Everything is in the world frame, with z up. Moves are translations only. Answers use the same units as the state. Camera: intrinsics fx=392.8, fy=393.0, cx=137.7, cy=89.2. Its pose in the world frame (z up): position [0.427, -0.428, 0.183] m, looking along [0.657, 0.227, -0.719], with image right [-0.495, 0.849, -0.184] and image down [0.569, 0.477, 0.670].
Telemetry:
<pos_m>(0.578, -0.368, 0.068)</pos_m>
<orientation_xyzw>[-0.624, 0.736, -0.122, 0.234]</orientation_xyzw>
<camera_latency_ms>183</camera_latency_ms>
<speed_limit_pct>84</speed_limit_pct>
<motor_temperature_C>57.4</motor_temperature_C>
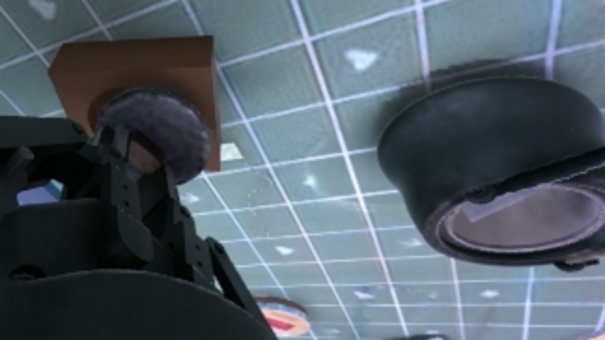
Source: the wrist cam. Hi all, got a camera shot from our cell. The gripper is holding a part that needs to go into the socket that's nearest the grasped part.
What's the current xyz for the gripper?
(0.578, -0.368, 0.068)
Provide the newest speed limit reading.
84%
